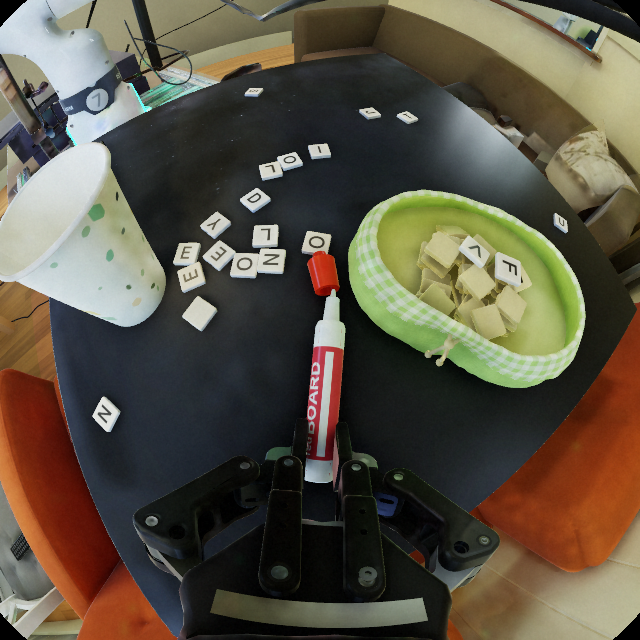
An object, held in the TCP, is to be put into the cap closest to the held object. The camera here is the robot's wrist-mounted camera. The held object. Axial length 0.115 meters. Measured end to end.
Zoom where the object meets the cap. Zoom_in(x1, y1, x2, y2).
zoom_in(290, 240, 390, 340)
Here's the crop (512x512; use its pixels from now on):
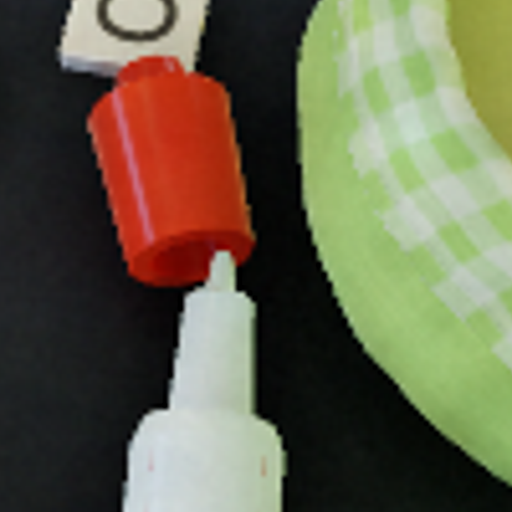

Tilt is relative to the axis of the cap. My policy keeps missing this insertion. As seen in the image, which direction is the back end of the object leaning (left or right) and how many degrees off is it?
Left, 16 degrees

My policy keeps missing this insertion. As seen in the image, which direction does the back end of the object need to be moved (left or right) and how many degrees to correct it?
Right, 16 degrees

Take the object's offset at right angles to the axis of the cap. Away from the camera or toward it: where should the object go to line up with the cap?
Away from it

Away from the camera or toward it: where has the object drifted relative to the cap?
Toward it

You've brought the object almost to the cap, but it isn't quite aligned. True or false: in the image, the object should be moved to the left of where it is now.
True

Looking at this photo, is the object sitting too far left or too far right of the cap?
It's sitting too far right.
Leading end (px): [223, 253]
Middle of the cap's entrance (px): [191, 258]
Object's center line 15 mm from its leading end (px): [214, 369]
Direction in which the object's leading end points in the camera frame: [0.09, -0.95, 0.29]
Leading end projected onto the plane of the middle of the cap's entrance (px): [218, 231]
